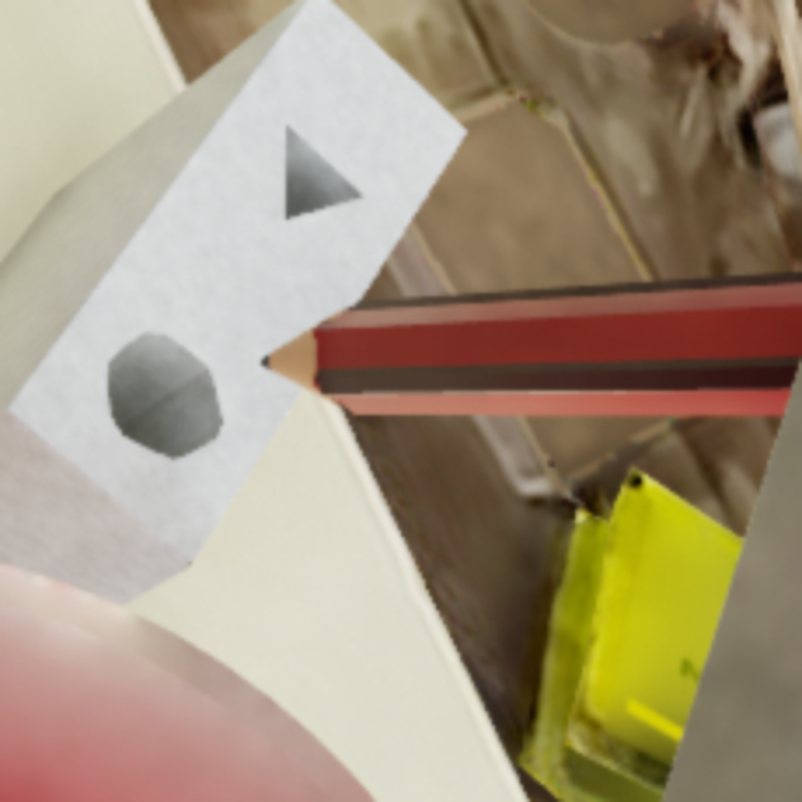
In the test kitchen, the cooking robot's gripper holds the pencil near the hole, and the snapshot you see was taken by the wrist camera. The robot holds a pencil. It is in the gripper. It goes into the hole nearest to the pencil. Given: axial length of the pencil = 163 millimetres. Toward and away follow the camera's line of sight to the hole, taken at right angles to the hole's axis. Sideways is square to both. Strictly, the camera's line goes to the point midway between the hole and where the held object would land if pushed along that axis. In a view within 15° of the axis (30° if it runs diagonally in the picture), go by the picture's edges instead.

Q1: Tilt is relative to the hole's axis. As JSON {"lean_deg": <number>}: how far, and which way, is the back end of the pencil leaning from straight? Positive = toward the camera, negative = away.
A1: {"lean_deg": 16}
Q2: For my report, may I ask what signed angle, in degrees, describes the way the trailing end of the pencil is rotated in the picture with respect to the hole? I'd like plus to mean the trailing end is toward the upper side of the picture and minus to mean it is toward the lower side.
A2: -13°
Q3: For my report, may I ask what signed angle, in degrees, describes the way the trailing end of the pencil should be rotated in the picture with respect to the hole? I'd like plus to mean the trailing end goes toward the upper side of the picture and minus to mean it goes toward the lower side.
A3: +13°
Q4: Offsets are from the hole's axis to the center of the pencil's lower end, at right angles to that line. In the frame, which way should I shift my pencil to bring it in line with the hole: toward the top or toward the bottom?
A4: top
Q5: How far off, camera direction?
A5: 3.5 mm too close to the camera.
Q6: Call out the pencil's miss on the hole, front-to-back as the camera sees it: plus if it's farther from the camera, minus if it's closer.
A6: -3.5 mm
